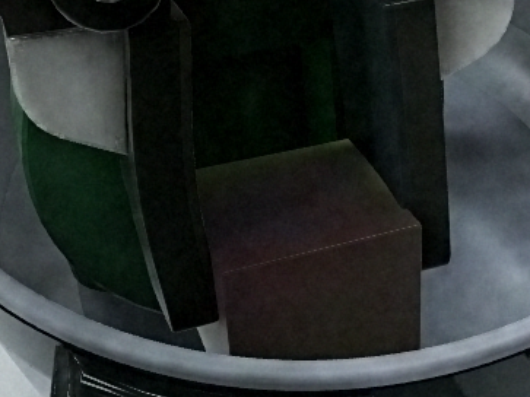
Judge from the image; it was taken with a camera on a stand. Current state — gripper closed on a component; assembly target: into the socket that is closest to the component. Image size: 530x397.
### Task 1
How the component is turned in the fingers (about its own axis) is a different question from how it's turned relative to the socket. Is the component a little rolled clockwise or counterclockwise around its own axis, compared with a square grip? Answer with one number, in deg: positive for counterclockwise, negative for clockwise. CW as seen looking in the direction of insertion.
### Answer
-1
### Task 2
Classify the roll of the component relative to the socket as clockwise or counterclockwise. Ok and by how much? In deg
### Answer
1° clockwise
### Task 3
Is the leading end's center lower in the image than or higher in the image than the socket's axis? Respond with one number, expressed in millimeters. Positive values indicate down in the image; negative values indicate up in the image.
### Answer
12
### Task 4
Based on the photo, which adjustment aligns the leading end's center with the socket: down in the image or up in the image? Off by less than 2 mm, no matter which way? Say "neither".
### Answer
Up
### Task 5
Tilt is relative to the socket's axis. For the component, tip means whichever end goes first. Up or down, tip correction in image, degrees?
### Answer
Down 3°
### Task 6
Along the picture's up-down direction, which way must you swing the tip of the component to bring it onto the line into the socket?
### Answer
Downward
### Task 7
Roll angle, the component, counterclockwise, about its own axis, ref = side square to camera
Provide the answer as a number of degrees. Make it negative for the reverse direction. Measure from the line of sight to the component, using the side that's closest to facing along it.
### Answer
-21
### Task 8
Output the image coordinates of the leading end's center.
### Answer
(270, 230)
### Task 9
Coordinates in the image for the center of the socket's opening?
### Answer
(253, 135)
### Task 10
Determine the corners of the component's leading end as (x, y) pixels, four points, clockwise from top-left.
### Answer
(174, 172), (349, 137), (353, 279), (193, 321)
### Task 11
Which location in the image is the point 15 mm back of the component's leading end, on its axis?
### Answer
(303, 287)
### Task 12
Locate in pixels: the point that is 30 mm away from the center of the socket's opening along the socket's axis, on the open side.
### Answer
(322, 227)
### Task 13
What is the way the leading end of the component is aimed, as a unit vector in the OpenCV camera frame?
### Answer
[-0.42, -0.43, 0.80]
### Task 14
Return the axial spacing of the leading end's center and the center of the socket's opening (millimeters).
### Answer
8
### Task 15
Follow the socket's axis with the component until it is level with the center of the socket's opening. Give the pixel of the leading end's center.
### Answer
(255, 206)
